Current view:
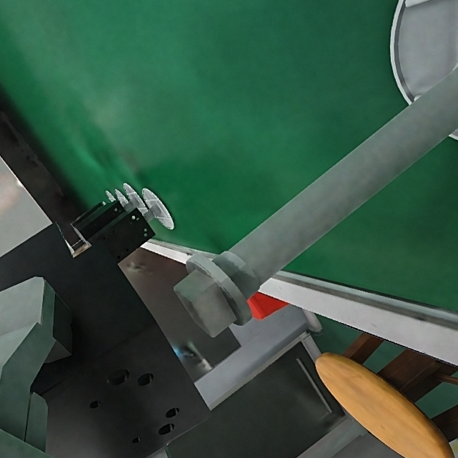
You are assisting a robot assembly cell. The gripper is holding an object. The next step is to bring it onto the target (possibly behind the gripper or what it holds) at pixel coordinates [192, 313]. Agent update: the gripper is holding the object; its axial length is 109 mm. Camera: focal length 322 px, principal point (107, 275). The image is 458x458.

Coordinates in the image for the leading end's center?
(159, 330)
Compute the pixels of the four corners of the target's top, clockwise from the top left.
(170, 286), (189, 302), (214, 340), (194, 322)
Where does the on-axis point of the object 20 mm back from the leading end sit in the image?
(111, 361)
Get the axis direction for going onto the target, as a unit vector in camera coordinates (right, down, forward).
[0.79, -0.61, 0.01]
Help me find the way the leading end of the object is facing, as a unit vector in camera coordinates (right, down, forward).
[0.84, -0.54, -0.02]
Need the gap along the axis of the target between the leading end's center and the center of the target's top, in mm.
12.2
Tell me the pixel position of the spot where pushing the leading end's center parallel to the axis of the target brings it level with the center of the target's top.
(186, 309)
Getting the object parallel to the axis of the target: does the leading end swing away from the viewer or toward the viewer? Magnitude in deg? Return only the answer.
0.5° away
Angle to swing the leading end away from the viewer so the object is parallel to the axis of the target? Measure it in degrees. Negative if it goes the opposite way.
0.5
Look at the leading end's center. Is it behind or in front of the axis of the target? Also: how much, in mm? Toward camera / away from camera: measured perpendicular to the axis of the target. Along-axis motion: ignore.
Unclear from this view: somewhere between 0.0 mm and 11.0 mm behind. A closer look or another angle would help.
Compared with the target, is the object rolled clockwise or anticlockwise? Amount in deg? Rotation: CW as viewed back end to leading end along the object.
11.9° clockwise
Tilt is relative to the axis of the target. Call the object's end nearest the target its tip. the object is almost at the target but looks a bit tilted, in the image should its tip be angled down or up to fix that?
its tip should be angled up.
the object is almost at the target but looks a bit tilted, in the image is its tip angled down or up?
its tip is angled down.
